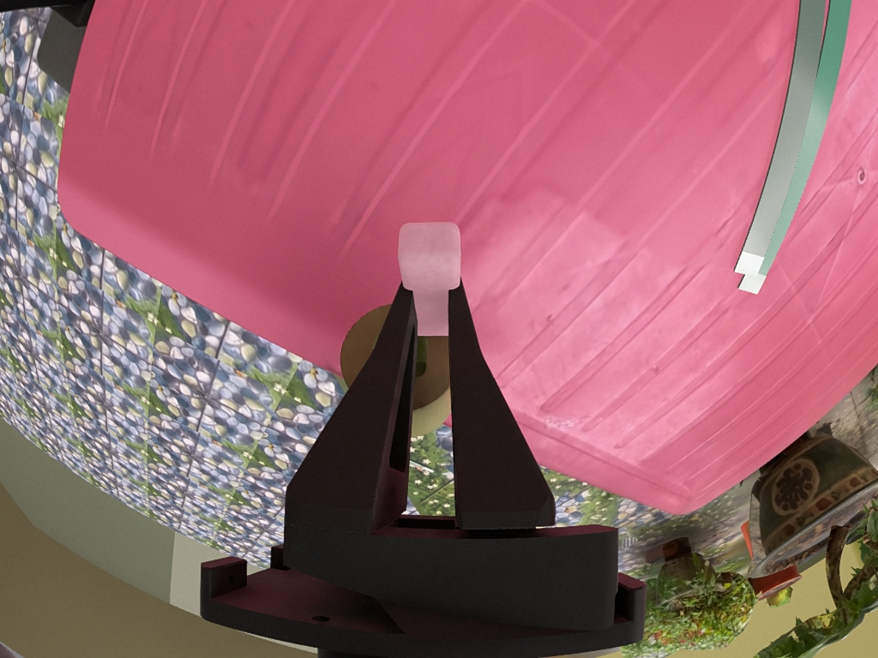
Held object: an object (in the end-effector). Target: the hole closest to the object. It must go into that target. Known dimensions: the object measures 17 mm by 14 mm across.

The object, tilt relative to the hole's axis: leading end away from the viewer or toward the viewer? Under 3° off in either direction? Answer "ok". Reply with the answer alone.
ok
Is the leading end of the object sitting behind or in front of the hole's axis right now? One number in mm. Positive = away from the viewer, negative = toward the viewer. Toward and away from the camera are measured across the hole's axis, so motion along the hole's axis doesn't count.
5
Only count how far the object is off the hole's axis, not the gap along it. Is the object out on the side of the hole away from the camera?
Yes
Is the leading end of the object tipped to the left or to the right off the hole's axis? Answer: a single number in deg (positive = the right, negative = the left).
1
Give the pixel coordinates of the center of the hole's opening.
(399, 354)
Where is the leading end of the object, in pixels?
(435, 321)
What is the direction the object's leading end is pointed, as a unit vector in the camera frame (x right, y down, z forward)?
[0.03, 0.43, 0.90]
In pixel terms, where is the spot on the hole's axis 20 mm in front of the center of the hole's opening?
(394, 331)
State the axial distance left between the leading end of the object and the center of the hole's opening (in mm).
15
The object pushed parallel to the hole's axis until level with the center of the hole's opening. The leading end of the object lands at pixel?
(435, 338)
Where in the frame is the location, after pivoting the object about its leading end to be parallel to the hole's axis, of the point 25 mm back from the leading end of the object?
(434, 284)
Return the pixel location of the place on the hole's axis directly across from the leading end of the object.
(395, 338)
